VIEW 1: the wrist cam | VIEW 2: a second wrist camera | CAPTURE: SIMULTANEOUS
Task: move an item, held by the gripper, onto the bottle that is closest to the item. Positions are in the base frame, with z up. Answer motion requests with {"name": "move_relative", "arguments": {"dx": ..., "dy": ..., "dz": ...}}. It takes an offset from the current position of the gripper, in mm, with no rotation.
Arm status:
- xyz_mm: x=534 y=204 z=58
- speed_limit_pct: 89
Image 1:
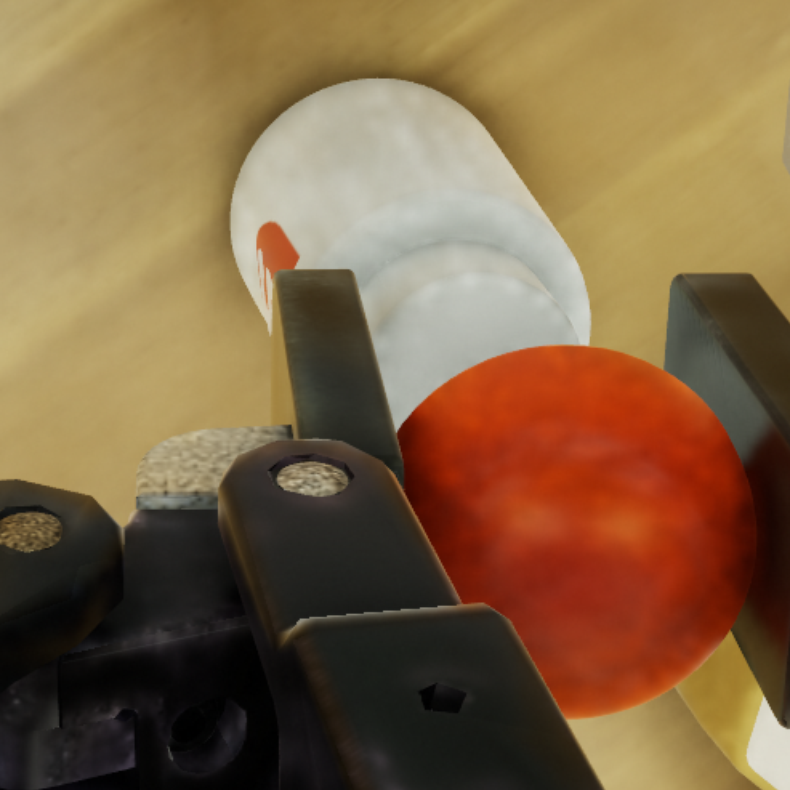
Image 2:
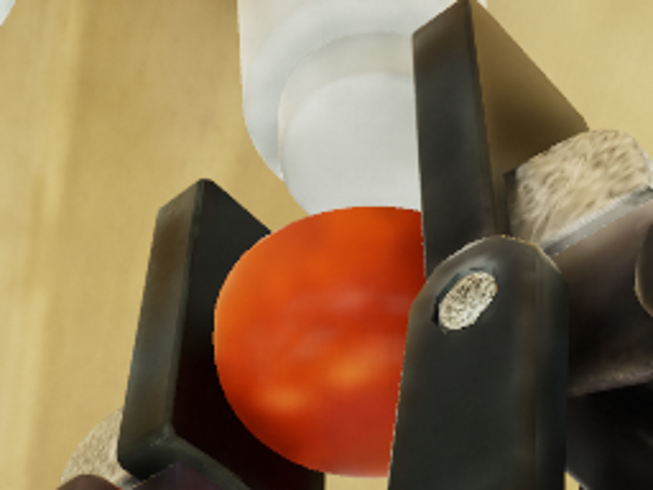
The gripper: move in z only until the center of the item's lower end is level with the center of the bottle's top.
{"name": "move_relative", "arguments": {"dx": 0, "dy": 0, "dz": -29}}
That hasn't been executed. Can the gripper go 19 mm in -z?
{"name": "move_relative", "arguments": {"dx": 0, "dy": 0, "dz": -19}}
